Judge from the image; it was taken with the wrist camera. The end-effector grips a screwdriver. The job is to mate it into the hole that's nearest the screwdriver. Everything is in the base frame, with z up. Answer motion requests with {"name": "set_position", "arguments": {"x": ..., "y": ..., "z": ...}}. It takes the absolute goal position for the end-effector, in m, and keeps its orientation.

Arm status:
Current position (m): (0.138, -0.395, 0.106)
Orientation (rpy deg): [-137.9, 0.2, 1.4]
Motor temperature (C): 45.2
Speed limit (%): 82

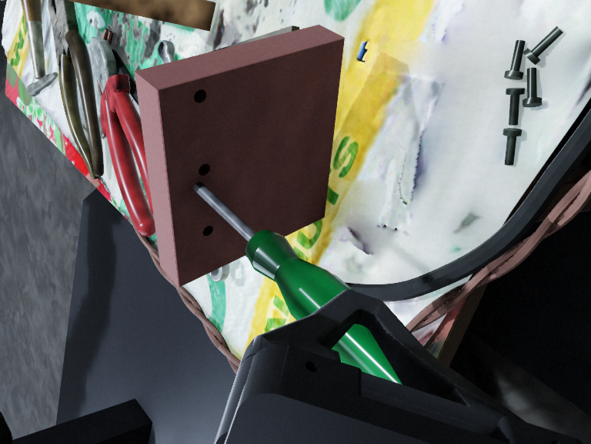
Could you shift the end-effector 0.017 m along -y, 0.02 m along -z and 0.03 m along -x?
{"name": "set_position", "arguments": {"x": 0.108, "y": -0.412, "z": 0.086}}
